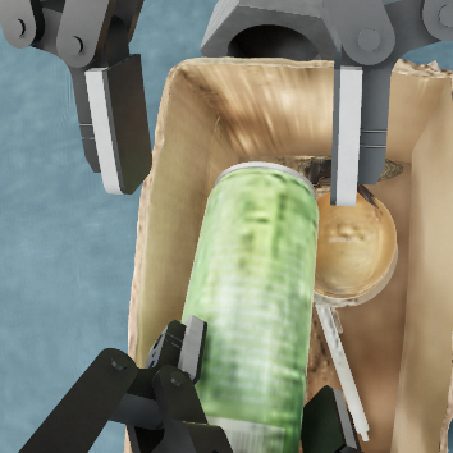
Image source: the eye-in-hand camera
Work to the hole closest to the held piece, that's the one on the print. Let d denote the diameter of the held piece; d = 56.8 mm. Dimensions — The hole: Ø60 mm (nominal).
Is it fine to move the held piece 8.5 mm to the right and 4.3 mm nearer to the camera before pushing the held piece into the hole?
No. That move goes the wrong way. Tilt the held piece's rear end 5° further from the camera, pivoting on its leading end. Move the held piece 8.5 mm to the left and 4.3 mm nearer to the camera. Then guide it straight in.
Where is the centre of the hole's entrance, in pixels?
(273, 61)
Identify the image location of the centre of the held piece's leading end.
(265, 194)
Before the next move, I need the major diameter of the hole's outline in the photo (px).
96 px
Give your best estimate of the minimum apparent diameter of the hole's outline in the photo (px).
68 px
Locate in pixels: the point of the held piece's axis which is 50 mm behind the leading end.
(252, 281)
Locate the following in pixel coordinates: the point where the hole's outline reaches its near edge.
(279, 25)
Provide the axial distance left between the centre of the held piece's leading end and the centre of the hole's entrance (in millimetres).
92.2 mm
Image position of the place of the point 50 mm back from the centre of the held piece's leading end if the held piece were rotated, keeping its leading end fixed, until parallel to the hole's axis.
(250, 284)
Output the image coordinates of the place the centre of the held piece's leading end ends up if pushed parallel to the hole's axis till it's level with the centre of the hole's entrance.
(285, 68)
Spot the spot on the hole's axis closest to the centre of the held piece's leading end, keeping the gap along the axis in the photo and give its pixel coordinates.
(249, 187)
